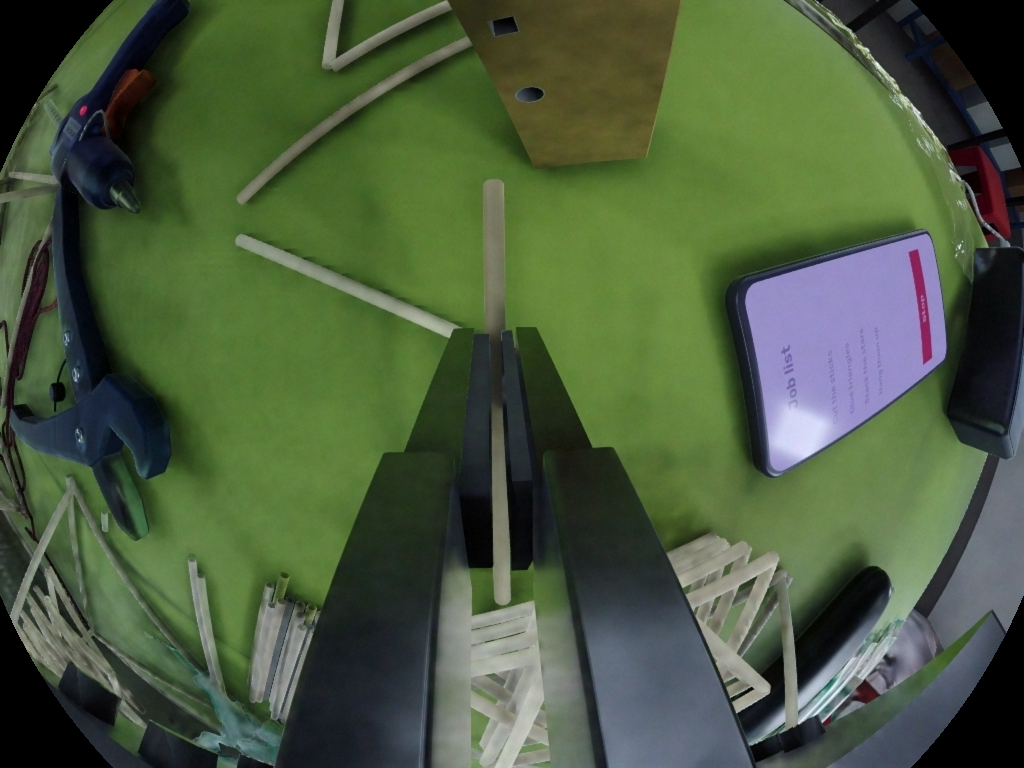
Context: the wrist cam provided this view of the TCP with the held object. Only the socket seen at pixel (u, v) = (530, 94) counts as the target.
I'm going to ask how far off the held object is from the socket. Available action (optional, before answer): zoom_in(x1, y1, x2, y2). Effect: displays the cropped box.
zoom_in(320, 60, 620, 360)
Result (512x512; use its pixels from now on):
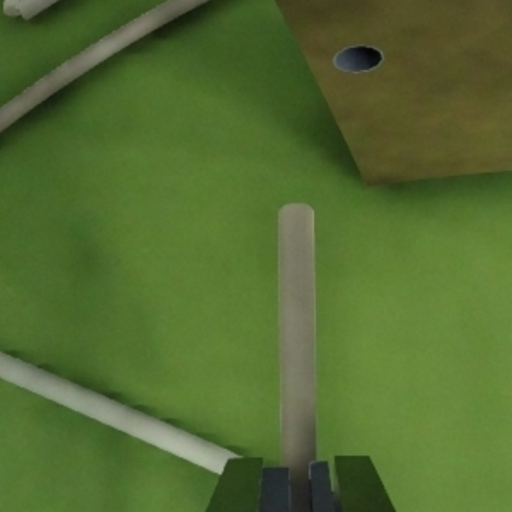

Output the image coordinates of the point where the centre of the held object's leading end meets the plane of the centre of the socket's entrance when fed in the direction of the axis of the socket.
[283, 84]

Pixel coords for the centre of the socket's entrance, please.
[358, 59]

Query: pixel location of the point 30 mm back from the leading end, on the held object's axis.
[299, 454]

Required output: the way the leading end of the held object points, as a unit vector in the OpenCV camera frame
[-0.01, -0.98, -0.19]

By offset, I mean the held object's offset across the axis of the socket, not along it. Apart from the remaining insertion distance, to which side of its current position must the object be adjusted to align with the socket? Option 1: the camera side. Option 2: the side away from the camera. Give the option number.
1

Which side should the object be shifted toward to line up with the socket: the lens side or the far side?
the lens side

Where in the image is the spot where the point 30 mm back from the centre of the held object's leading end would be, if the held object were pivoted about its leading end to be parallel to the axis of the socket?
[320, 453]

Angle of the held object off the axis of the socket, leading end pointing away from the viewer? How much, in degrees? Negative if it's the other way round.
-3

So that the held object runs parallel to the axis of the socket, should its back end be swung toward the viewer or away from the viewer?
Toward

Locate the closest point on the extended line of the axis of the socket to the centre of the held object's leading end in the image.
[376, 186]

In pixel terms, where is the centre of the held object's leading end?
[296, 207]
